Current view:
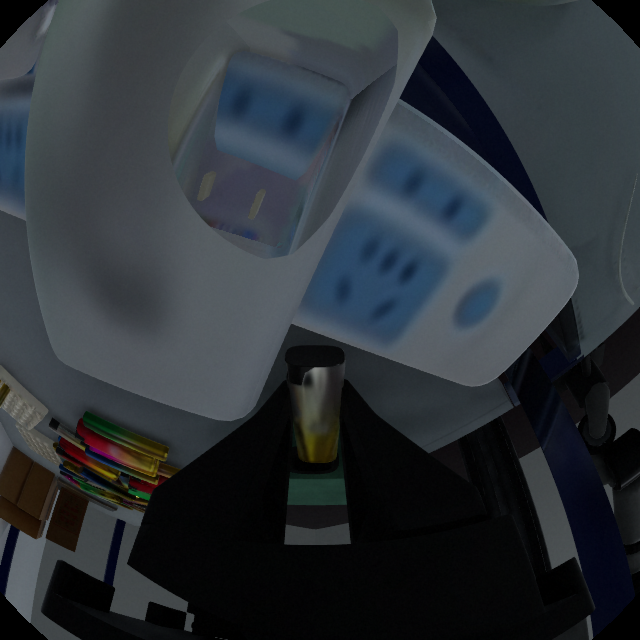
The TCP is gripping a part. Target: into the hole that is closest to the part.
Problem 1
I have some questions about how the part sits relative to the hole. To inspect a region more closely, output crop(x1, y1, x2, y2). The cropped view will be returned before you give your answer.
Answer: crop(250, 360, 390, 500)
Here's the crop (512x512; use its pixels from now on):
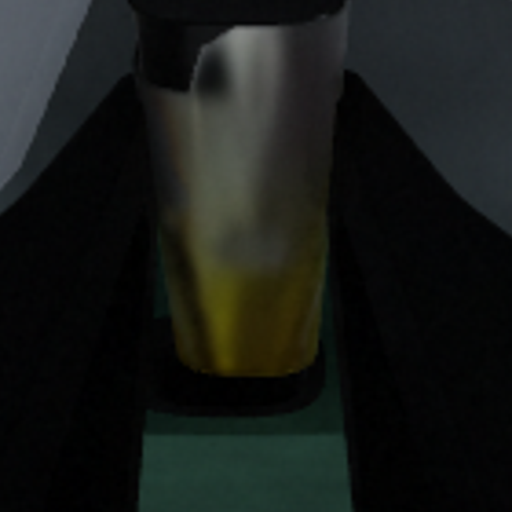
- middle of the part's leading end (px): (247, 349)
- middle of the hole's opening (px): (223, 364)
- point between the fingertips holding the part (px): (240, 114)
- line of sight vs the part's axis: 24 deg
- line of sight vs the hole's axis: 24 deg
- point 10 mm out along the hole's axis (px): (219, 337)
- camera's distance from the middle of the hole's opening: 16.7 cm
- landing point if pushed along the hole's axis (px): (247, 356)

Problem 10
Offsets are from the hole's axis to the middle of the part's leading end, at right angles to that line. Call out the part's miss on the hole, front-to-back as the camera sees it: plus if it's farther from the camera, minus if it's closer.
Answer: +1 mm

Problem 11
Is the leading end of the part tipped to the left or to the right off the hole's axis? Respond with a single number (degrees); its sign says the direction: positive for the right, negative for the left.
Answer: -1

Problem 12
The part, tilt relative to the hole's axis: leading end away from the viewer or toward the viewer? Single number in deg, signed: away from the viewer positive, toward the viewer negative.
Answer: 0
